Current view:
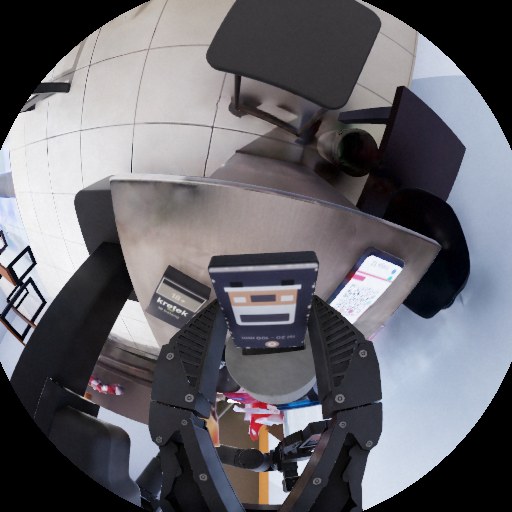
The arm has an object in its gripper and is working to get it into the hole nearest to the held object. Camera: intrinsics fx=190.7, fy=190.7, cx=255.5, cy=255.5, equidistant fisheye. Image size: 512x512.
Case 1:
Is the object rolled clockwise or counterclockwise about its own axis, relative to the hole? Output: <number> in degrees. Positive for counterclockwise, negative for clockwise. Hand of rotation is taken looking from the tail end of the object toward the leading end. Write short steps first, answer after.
Across its leading end, its midline runs from [236, 343] to [302, 342]
Matched to the hole, that would run from [236, 344] to [301, 341]
So it's rolled about 1° clockwise
Answer: -1
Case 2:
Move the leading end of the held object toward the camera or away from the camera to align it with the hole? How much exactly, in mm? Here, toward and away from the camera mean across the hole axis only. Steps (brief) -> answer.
Leading end at [269, 343], hole at [273, 348]
Gap along the axis ≈ 16.2 mm
Pushed straight in, it lands at [271, 351]
Its miss has a component of 2.3 px toward the camera
Scale that way ≈ 0.91 px/mm
Offset = 2.3 / 0.91 = 2.5 mm
Answer: away, 2.5 mm
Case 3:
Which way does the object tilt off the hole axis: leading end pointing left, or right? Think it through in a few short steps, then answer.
Leading end at [269, 343]
50 mm back along its center line: [266, 311]
If it were straight, that would be at [259, 311]
The difference has a component of 7.0 px right
At about 1.47 px/mm, that's 7.0 / 1.47 = 4.8 mm
Its tail end leans asin(4.8 / 50) = 6° that way, so its leading end points left
Answer: left
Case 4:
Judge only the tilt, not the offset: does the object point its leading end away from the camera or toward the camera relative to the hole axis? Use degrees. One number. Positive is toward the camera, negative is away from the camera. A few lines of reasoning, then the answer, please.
If it were straight, the object would be seen about 28° from end-on
It's seen about 27° from end-on
Its tail end leans 28 - 27 = 1° toward the camera, so its leading end points away from the camera
Answer: -1
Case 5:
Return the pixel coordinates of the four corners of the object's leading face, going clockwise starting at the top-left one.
[236, 339], [301, 337], [302, 346], [235, 348]
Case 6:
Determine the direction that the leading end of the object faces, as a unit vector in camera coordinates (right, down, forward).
[0.09, 0.80, 0.60]
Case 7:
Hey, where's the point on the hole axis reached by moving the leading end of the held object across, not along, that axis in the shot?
[271, 340]
